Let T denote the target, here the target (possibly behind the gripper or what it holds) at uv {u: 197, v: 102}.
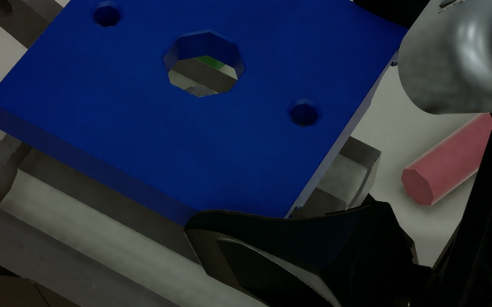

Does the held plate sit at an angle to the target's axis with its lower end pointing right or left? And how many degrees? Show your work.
Lower end at (202, 88)
10 mm back along its center line: (203, 67)
If it were straight, that would be at (203, 67)
The difference has a component of 0.2 px right
At about 3.47 px/mm, that's 0.2 / 3.47 = 0.1 mm
Its top leans asin(0.1 / 10) = 1° that way, so its lower end points left
Final answer: Left, 1°
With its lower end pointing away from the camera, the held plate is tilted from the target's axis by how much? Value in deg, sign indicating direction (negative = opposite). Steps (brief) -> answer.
If it were straight, the held plate would be seen about 36° from end-on
It's seen about 37° from end-on
Its top leans 37 - 36 = 1° away from the camera, so its lower end points towards the camera
Final answer: -1
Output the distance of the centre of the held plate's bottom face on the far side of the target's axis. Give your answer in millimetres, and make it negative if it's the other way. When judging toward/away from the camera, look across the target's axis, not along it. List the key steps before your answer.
Lower end at (202, 88), target at (197, 102)
Gap along the axis ≈ 2.2 mm
Pushed straight on, it lands at (201, 92)
Its miss has a component of 10.0 px away from the camera
Scale that way ≈ 2.76 px/mm
Offset = 10.0 / 2.76 = 3.6 mm
Final answer: +3.6
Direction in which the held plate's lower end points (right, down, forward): [-0.07, 0.56, 0.83]
